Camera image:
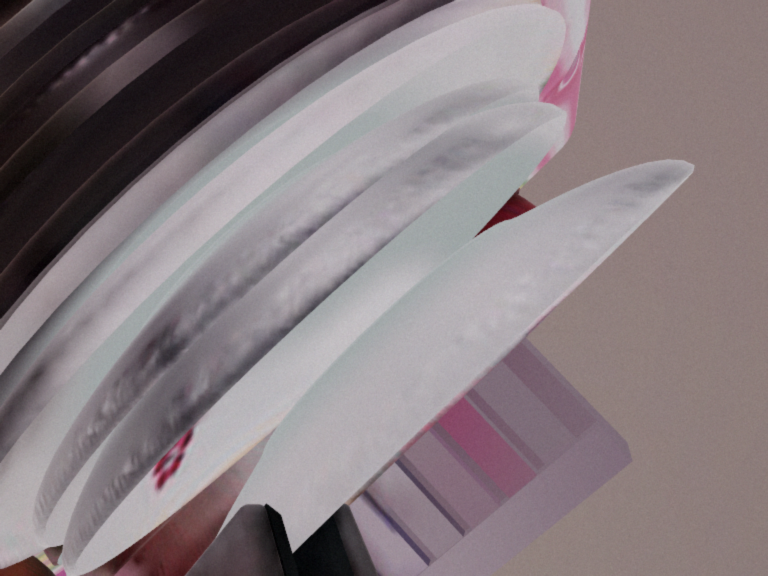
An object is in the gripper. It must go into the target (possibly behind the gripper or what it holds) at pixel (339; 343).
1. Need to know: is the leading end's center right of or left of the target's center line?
Right
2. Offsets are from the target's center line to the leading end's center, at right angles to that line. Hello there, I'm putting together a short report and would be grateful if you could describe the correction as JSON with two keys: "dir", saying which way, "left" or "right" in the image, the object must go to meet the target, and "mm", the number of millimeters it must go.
{"dir": "left", "mm": 10.2}
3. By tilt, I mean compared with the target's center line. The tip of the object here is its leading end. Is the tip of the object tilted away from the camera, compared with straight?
Yes
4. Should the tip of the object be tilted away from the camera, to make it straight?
No
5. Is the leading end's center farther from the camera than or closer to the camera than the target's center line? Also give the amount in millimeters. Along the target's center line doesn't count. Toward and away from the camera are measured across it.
Can't tell exactly from this view: somewhere between 7.0 mm closer and 5.0 mm farther. I'd look again from closer, or from another side.
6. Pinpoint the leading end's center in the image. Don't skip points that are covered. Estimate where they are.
(393, 342)
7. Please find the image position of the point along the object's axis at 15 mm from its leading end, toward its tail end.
(434, 385)
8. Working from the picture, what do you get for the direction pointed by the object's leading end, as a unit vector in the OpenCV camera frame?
[-0.68, -0.71, 0.19]
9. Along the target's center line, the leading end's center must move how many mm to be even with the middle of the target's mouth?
9.2 mm
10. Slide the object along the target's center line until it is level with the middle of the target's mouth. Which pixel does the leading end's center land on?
(368, 316)
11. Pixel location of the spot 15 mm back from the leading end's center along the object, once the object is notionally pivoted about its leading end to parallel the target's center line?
(434, 385)
